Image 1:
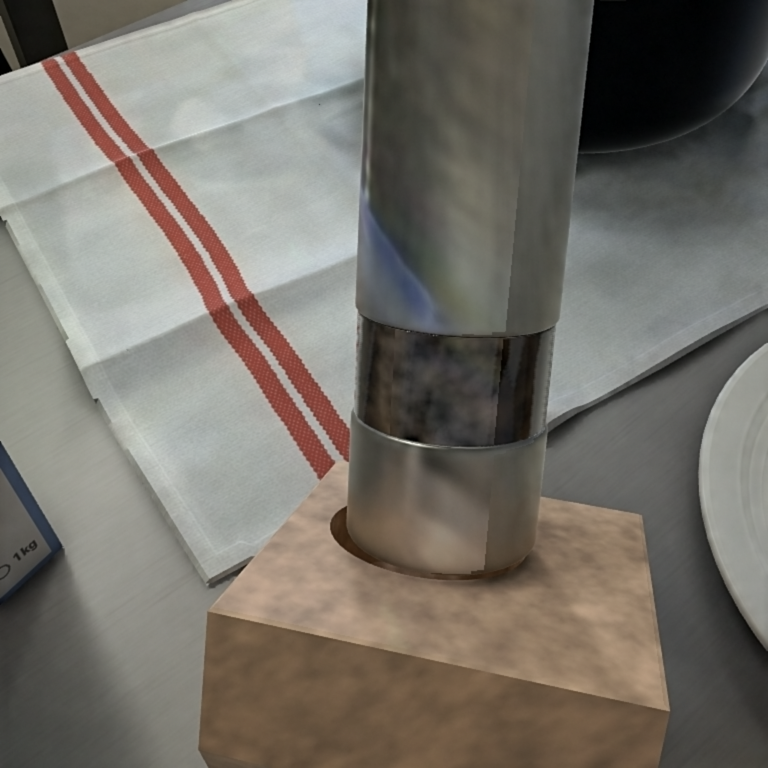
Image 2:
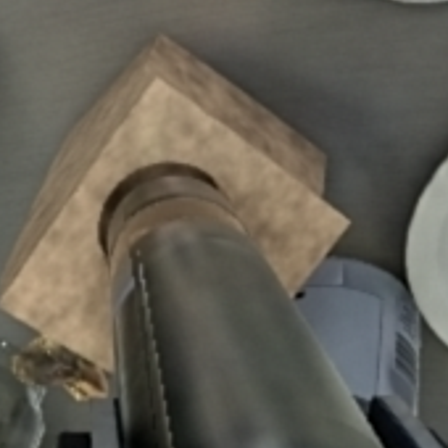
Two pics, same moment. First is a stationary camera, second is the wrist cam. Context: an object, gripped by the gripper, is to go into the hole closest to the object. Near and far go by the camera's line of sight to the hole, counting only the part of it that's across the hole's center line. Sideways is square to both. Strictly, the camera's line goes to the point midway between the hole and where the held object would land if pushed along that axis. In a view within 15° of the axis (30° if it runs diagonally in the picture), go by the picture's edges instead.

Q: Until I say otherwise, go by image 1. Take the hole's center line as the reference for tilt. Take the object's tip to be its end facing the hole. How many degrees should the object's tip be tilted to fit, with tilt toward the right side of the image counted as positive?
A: -3°

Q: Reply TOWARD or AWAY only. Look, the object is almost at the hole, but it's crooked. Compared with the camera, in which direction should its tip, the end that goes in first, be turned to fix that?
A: TOWARD

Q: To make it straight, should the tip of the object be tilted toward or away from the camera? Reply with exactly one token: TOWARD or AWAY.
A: TOWARD

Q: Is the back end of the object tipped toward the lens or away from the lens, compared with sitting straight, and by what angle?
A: Toward the lens, 3°

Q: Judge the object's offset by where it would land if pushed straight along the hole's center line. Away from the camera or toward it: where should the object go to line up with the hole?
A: Away from it

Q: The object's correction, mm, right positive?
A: -3 mm

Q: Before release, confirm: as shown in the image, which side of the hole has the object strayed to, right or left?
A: Right

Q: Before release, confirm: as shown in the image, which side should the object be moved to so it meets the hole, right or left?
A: Left
